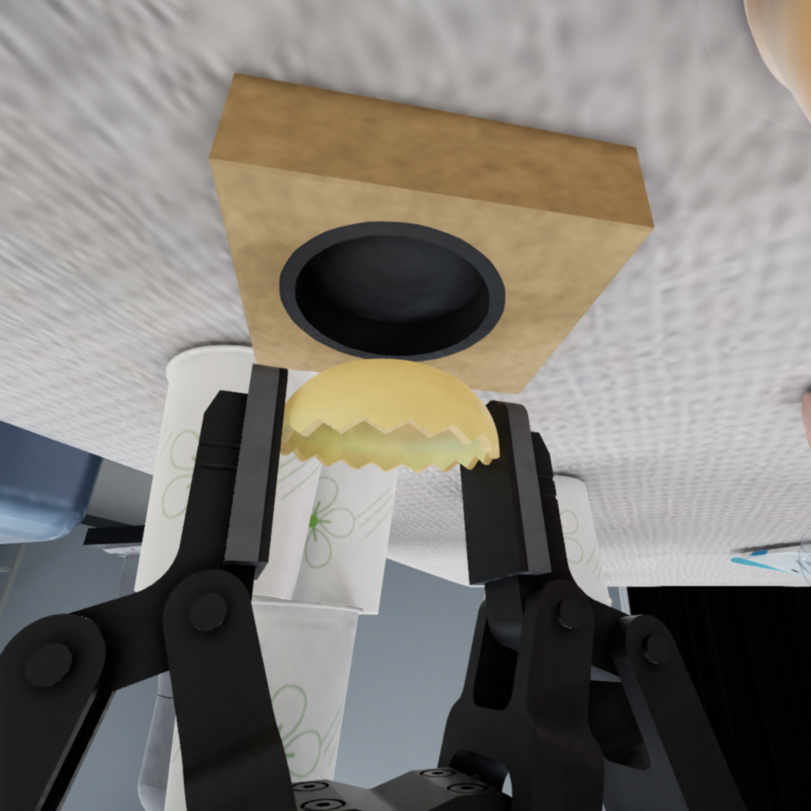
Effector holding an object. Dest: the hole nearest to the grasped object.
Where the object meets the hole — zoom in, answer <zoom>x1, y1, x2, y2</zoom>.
<zoom>250, 170, 620, 540</zoom>
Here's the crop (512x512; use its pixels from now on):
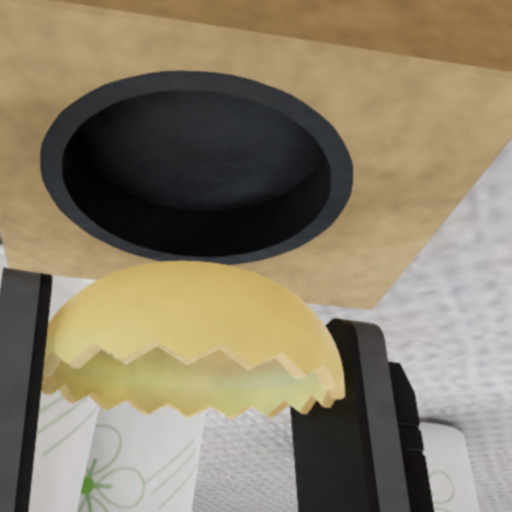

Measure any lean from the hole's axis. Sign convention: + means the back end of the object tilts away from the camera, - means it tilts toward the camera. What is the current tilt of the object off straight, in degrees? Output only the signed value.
+9

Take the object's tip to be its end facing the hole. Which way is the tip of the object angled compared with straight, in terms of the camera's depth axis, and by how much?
Toward the camera, 9°
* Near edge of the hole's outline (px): (202,90)
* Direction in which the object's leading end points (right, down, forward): [0.04, -0.96, 0.28]
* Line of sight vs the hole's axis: 53 deg
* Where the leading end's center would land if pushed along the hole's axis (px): (200,186)
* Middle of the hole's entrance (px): (196,187)
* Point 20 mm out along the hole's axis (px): (190,290)
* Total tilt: 9 deg
